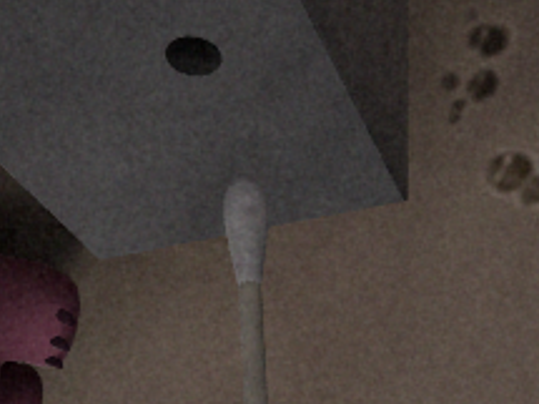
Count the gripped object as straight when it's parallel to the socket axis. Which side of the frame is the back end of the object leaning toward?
Right
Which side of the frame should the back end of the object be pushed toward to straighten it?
Left
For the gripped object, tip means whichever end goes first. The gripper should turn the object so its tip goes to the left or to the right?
So the tip goes to the right.
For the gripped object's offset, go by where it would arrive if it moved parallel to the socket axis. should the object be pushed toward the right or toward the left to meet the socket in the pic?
toward the left
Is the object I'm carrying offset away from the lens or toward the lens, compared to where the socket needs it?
It's offset away from the lens.
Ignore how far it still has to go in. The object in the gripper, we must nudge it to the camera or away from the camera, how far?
To the camera, 6.6 mm.
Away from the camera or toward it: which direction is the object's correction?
Toward the camera.
